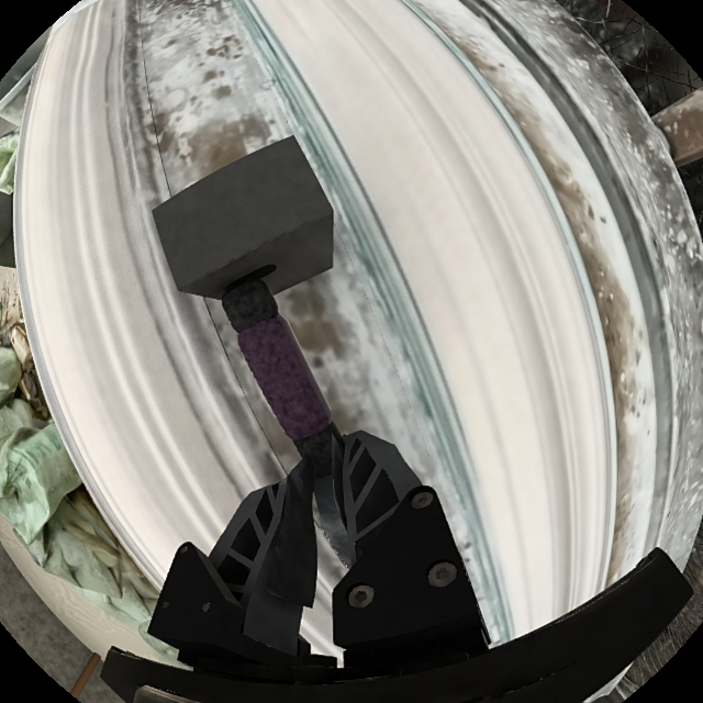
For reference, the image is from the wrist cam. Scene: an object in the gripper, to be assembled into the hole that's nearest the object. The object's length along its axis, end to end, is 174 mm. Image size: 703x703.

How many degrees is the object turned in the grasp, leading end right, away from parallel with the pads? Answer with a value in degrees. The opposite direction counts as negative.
-1
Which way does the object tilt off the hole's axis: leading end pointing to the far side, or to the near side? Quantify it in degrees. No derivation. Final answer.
Near side, 7°
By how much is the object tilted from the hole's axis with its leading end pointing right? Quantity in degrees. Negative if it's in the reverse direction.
0
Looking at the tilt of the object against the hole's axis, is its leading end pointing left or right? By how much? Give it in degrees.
0°
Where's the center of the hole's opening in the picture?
[250, 278]
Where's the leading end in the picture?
[240, 284]
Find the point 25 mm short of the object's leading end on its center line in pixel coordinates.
[269, 346]
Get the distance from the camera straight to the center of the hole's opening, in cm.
11.4 cm
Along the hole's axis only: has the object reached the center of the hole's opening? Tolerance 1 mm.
Yes
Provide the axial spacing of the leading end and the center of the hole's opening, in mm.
0.9 mm
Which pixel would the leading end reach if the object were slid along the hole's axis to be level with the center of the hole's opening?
[239, 282]
